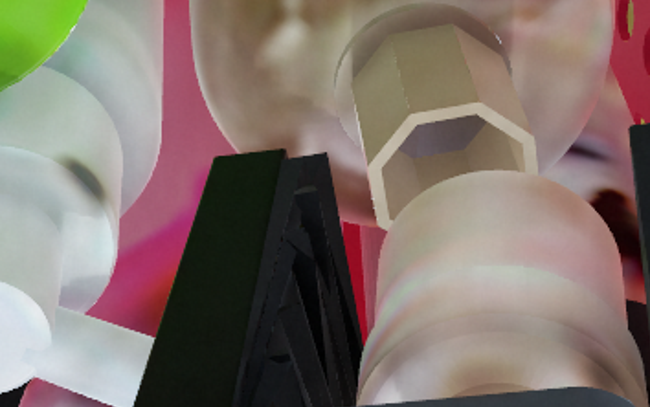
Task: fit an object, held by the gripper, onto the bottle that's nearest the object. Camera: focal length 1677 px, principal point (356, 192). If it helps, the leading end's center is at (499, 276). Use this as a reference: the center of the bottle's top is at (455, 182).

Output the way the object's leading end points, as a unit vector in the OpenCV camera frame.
[0.10, -0.49, 0.86]
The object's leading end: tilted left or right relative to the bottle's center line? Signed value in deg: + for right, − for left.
10
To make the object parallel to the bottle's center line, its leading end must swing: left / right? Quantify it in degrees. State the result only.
left, 10 deg
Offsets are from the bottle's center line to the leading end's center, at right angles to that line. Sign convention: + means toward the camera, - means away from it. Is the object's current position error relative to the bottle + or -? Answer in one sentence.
The error is +.
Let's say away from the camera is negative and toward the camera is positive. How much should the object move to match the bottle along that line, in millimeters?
-3 mm
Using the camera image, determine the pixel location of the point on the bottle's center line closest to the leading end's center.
(493, 308)
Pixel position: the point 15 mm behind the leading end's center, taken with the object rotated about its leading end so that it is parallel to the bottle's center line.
(527, 365)
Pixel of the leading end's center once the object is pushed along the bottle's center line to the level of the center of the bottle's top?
(460, 153)
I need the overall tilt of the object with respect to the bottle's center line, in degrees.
11 deg
